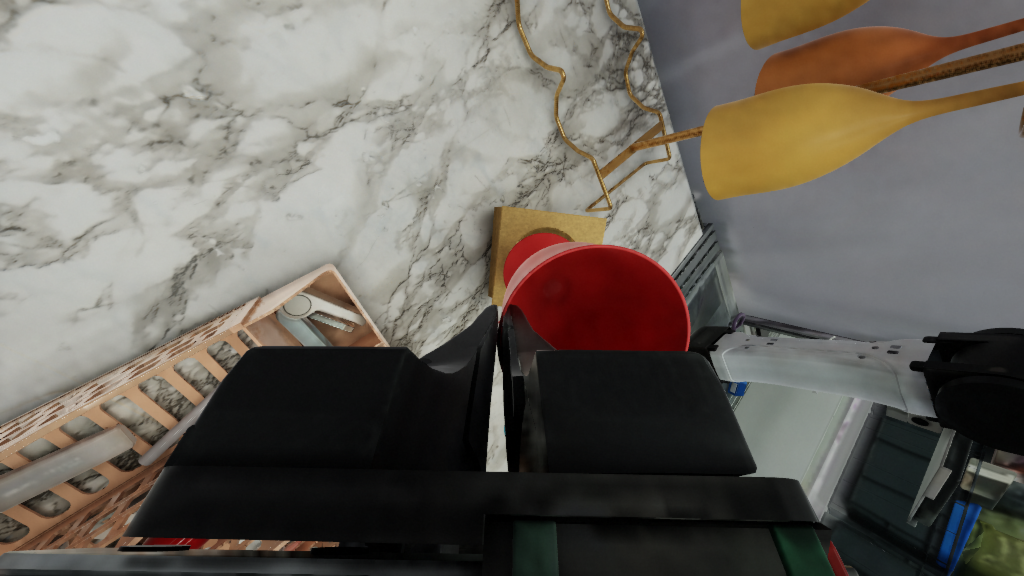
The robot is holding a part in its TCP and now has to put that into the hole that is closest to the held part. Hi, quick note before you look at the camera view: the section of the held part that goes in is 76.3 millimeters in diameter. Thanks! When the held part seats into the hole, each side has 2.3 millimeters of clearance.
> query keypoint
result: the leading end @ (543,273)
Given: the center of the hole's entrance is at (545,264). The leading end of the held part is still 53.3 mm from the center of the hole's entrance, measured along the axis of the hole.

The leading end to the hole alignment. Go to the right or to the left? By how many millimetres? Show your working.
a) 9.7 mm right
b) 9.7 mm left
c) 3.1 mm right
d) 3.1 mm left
Leading end at (543,273), hole at (545,264)
Gap along the axis ≈ 53.3 mm
Pushed straight in, it lands at (537,264)
Its miss has a component of 8.6 px to the left
Scale that way ≈ 0.89 px/mm
Offset = 8.6 / 0.89 = 9.7 mm
Answer: a
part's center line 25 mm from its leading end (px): (547,278)
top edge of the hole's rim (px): (546,227)
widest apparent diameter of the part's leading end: 81 px
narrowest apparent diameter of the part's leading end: 78 px
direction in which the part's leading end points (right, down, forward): [-0.04, -0.23, 0.97]
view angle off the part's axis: 13 deg
